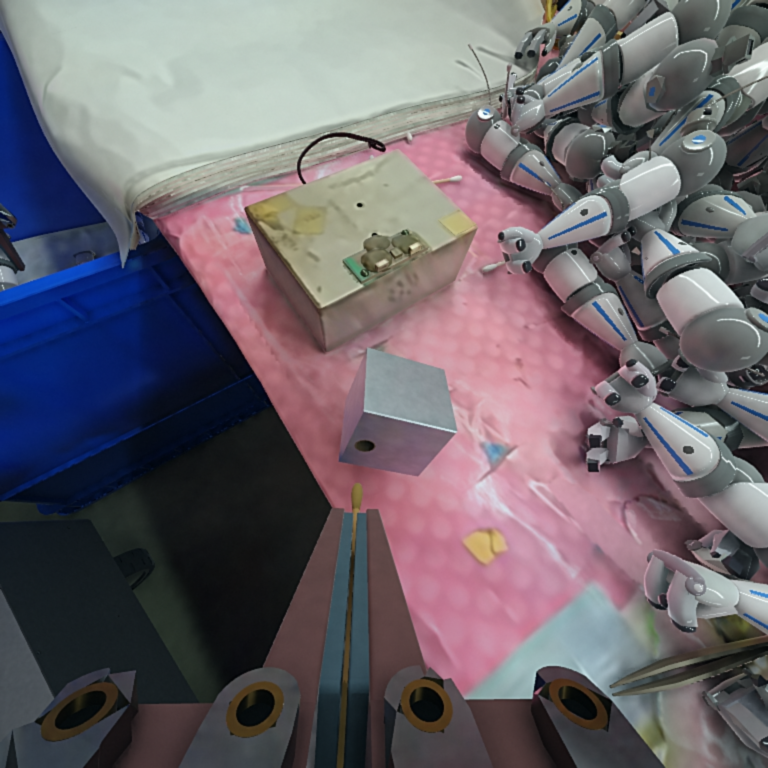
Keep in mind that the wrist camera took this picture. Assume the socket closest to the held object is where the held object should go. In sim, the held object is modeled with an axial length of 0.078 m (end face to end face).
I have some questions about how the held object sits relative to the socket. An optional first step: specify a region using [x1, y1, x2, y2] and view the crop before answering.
[280, 420, 430, 570]
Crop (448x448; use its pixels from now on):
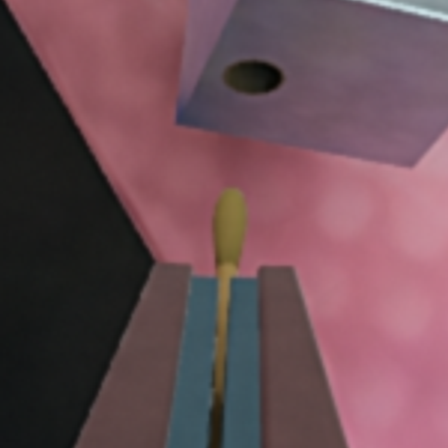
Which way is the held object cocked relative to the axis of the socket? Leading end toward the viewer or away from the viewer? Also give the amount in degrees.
Away, 16°
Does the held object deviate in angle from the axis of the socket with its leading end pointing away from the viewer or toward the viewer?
Away
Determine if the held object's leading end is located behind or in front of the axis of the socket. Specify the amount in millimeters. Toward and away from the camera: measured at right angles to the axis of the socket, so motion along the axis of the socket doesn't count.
Behind, 5.7 mm
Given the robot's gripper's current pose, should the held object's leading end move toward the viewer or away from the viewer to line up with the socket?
Toward
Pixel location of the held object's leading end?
(232, 191)
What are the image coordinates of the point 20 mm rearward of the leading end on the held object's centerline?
(223, 314)
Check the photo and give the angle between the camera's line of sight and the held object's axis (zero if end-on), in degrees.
47°
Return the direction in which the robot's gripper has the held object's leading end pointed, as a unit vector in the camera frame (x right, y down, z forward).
[-0.02, -0.48, 0.88]
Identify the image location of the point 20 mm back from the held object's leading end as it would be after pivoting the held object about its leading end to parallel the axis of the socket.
(223, 337)
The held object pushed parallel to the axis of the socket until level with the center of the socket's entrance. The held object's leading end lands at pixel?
(237, 97)
